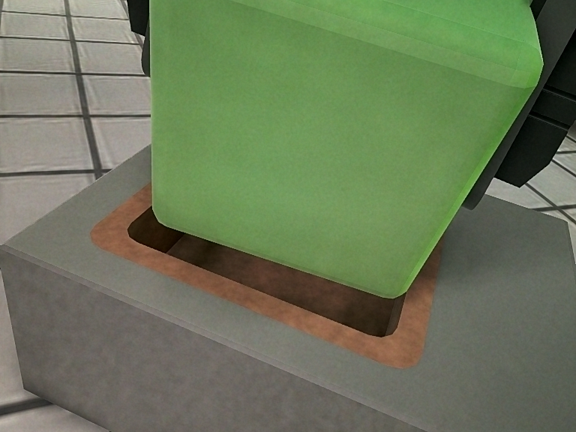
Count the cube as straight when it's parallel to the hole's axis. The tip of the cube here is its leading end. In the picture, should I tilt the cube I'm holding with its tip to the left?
No

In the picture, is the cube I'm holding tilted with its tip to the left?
Yes

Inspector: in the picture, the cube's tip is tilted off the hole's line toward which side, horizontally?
Left

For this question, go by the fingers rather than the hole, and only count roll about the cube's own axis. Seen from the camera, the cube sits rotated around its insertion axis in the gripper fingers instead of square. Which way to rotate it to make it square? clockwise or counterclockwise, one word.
clockwise

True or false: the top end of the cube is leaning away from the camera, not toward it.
False

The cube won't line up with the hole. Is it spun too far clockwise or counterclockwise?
It's spun 8° too far counterclockwise.

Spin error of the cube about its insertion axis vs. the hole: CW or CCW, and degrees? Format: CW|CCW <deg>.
CCW 8
